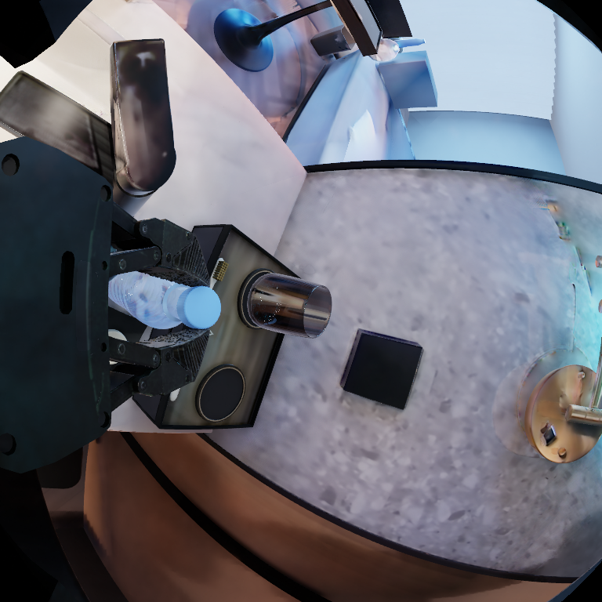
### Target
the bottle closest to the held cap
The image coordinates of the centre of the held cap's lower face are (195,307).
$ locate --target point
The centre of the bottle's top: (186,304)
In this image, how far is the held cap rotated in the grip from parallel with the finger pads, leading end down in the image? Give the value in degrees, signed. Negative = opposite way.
0
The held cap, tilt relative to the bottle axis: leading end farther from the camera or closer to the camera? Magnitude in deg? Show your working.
If it were straight, the held cap would be seen about 35° from end-on
It's seen about 25° from end-on
Its rear end leans 35 - 25 = 10° closer to the camera, so its leading end points farther from the camera
Final answer: Farther, 10°
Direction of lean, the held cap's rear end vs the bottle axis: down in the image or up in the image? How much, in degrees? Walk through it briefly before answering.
Leading end at (195,307)
10 mm back along its center line: (201,307)
If it were straight, that would be at (202,310)
The difference has a component of 2.1 px up in the image
At about 1.41 px/mm, that's 2.1 / 1.41 = 1.5 mm
Its rear end leans asin(1.5 / 10) = 9° that way, so its leading end points down in the image
Final answer: Up, 9°
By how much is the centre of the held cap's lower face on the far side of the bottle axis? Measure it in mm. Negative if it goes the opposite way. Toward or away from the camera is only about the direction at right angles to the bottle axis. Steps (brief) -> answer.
Leading end at (195,307), bottle at (186,304)
Gap along the axis ≈ 12.9 mm
Pushed straight on, it lands at (186,304)
Its miss has a component of 0.4 px closer to the camera
Scale that way ≈ 1.06 px/mm
Offset = 0.4 / 1.06 = 0.4 mm
Final answer: -0.4
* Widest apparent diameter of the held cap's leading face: 41 px
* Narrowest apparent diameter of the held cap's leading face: 36 px
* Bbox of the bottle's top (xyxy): [172, 288, 199, 320]
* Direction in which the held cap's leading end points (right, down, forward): [-0.74, 0.02, 0.67]
